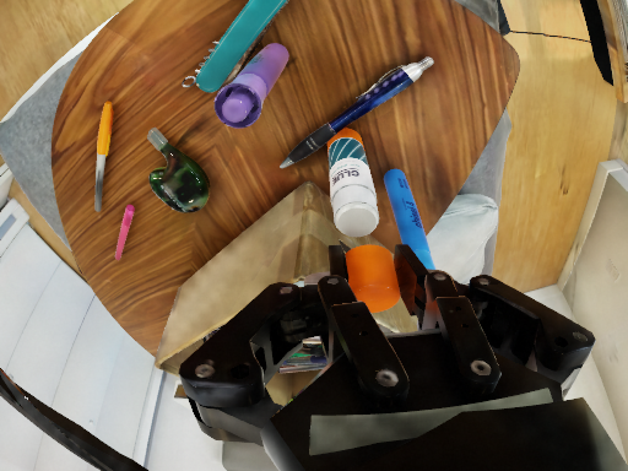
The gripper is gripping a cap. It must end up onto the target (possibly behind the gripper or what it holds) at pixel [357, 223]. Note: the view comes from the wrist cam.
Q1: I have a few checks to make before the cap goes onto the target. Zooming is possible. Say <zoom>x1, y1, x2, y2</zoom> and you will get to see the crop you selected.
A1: <zoom>300, 150, 470, 320</zoom>
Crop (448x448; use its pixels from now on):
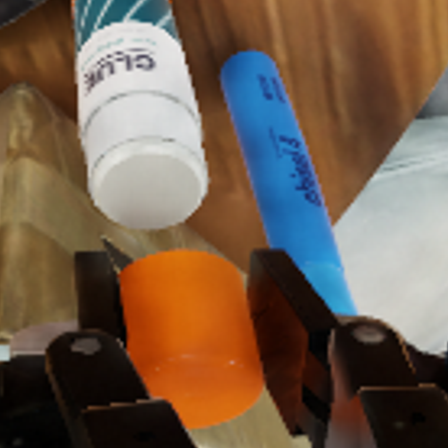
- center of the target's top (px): (150, 193)
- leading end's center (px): (175, 291)
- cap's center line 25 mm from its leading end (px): (189, 398)
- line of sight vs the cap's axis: 54°
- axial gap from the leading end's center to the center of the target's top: 15 mm
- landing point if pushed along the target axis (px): (168, 242)
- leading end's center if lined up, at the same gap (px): (157, 241)
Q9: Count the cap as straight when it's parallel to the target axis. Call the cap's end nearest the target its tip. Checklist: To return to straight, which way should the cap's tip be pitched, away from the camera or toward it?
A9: The tip should be pitched 7° away from the camera.
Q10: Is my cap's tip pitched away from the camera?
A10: No.
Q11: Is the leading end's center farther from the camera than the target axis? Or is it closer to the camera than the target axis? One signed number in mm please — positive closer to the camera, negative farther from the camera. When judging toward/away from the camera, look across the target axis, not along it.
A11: -15
